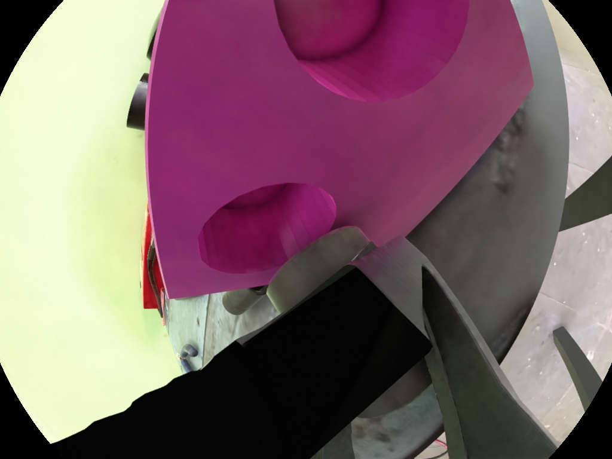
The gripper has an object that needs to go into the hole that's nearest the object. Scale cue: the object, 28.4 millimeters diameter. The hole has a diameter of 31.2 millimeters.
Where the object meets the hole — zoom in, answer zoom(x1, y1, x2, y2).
zoom(70, 119, 410, 459)
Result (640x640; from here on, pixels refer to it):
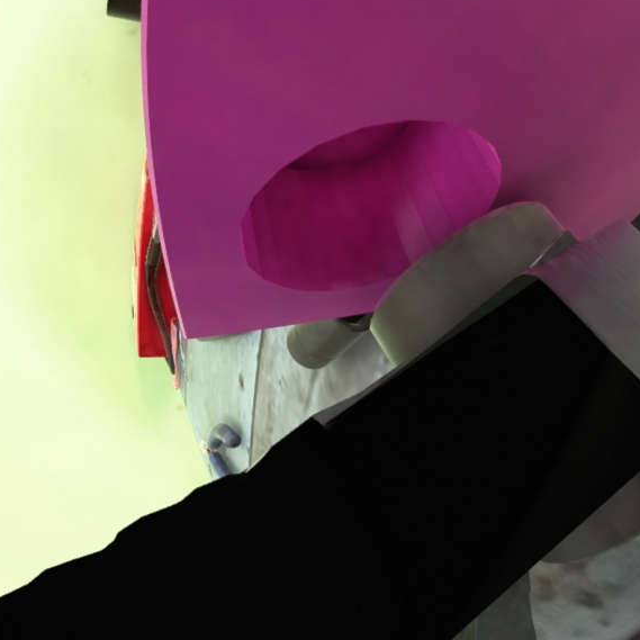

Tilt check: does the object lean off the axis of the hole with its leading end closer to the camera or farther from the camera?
Closer

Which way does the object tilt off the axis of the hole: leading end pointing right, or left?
Left

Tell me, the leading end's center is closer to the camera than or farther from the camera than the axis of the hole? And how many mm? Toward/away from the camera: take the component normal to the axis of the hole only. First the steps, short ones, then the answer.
Leading end at (457, 267), hole at (377, 223)
Gap along the axis ≈ 4.0 mm
Pushed straight in, it lands at (446, 243)
Its miss has a component of 45.0 px farther from the camera
Scale that way ≈ 3.71 px/mm
Offset = 45.0 / 3.71 = 12.1 mm
Answer: Farther, 12.1 mm
